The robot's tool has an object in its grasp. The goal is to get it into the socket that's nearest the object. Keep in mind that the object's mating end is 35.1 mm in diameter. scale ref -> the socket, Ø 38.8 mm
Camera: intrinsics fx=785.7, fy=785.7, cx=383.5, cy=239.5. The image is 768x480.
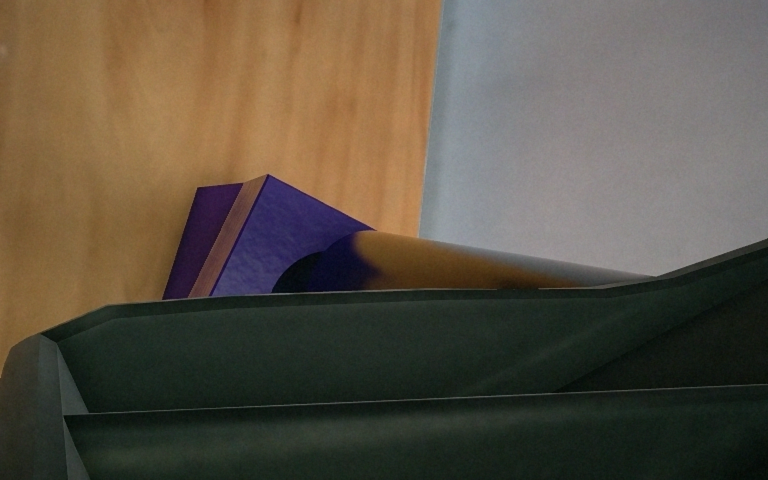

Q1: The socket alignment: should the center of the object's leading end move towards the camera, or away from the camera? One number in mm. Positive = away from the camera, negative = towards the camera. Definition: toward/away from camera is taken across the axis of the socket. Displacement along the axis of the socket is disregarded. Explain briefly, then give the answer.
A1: Leading end at [367, 291], socket at [331, 317]
Gap along the axis ≈ 8.3 mm
Pushed straight in, it lands at [357, 290]
Its miss has a component of 19.1 px away from the camera
Scale that way ≈ 3.25 px/mm
Offset = 19.1 / 3.25 = 5.9 mm
Final answer: -5.9
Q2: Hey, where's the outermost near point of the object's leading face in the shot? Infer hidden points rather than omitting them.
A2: [309, 277]
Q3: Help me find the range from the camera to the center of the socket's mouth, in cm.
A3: 23.0 cm
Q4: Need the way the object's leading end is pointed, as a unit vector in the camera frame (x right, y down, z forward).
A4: [-0.33, -0.06, 0.94]
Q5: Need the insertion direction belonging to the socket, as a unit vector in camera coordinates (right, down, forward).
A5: [-0.36, 0.00, 0.93]
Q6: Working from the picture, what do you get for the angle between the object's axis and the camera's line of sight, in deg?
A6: 19
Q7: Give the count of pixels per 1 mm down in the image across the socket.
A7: 3.5
